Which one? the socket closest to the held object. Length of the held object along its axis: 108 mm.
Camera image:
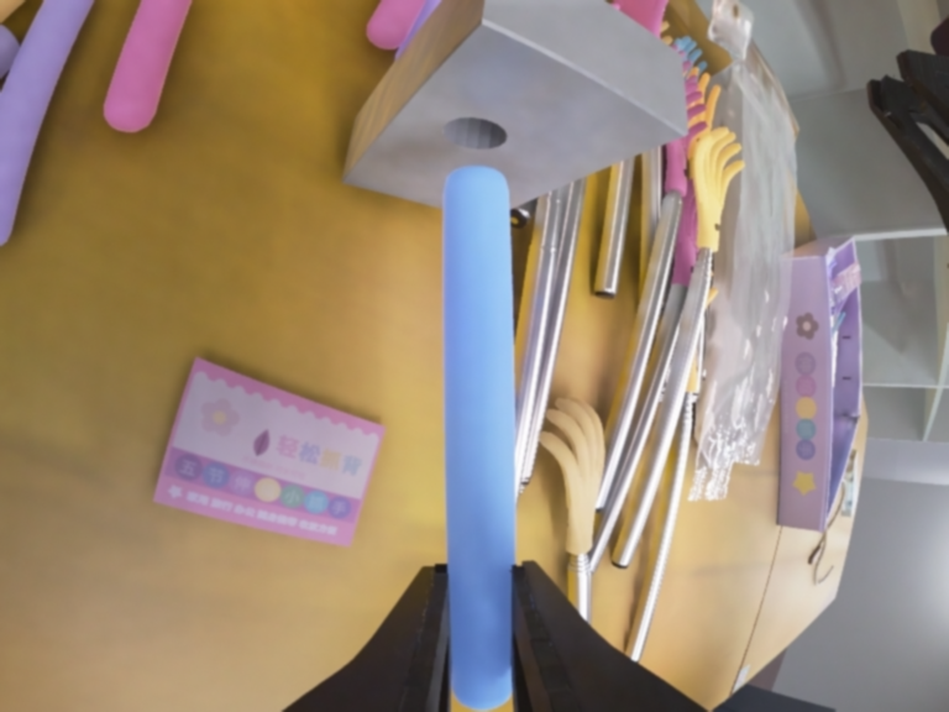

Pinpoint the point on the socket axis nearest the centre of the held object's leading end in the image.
(468, 180)
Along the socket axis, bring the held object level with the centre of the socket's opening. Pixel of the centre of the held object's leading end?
(481, 129)
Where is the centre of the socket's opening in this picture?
(474, 134)
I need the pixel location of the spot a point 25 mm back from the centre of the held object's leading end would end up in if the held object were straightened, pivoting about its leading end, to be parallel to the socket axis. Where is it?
(461, 299)
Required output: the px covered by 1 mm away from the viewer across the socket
2.3
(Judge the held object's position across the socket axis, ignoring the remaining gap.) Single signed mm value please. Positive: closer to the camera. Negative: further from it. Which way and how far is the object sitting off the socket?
2
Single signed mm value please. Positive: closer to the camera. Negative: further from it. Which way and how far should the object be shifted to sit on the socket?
-2
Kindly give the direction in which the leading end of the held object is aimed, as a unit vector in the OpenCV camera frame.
[-0.01, -1.00, 0.07]
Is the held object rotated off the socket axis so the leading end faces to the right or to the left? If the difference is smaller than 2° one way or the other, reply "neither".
left
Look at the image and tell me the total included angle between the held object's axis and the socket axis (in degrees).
7
